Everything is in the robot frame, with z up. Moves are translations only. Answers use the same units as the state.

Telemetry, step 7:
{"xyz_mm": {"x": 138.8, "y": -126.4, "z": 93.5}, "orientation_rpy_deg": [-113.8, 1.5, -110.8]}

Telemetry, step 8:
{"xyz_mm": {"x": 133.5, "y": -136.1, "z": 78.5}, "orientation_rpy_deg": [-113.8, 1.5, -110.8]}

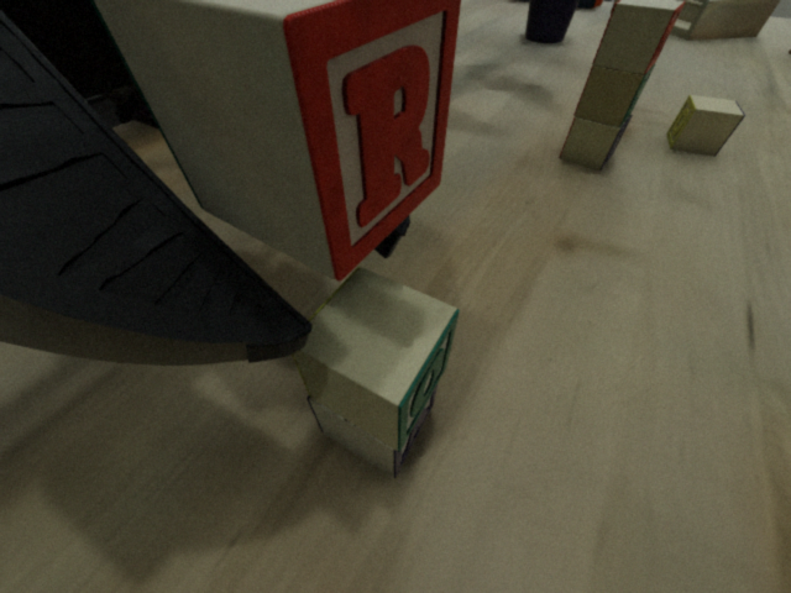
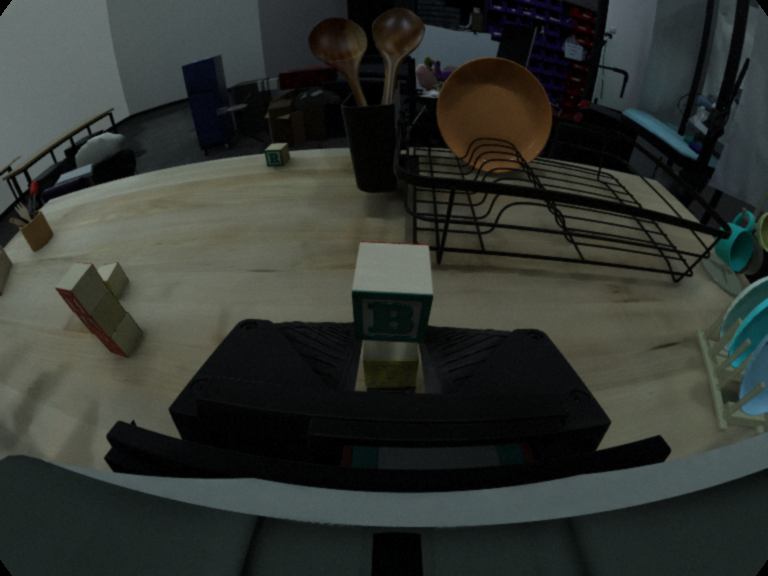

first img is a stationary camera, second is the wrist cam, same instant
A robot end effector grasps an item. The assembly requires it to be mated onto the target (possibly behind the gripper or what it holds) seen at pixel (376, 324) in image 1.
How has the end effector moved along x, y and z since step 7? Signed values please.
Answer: {"x": -5.3, "y": -9.7, "z": -15.0}
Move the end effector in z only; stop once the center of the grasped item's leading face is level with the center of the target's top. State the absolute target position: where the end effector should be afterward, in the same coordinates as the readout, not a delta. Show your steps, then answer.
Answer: Now at {"x": 133.5, "y": -136.1, "z": 78.5}
Move by {"x": 0.0, "y": 0.0, "z": -31.0}
x: 133.5 + 0.0 = 133.5
y: -136.1 + 0.0 = -136.1
z: 78.5 - 31.0 = 47.5
So: {"x": 133.5, "y": -136.1, "z": 47.5}
